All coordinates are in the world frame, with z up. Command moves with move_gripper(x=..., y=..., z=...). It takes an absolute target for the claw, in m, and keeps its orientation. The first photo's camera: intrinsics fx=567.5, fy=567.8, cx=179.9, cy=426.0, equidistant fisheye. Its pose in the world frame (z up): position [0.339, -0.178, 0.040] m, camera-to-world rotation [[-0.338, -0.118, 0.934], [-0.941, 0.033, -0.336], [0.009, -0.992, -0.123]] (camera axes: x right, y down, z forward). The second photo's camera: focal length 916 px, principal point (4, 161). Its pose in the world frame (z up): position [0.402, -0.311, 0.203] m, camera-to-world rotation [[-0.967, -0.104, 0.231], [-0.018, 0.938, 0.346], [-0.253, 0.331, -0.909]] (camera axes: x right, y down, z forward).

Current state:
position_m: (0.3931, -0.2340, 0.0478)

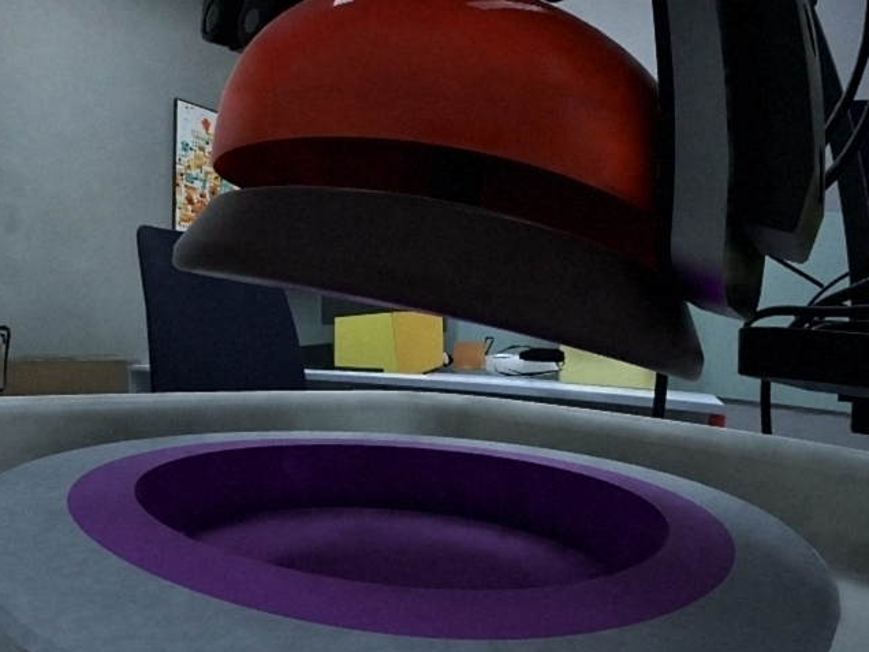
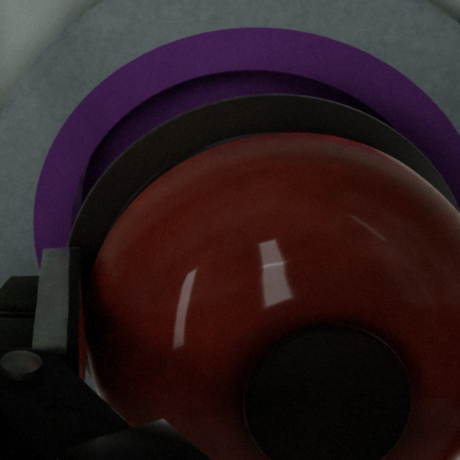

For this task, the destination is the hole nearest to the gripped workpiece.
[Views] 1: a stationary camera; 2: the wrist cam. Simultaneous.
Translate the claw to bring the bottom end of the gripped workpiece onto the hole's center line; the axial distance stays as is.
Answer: move_gripper(x=0.3954, y=-0.2314, z=0.0478)
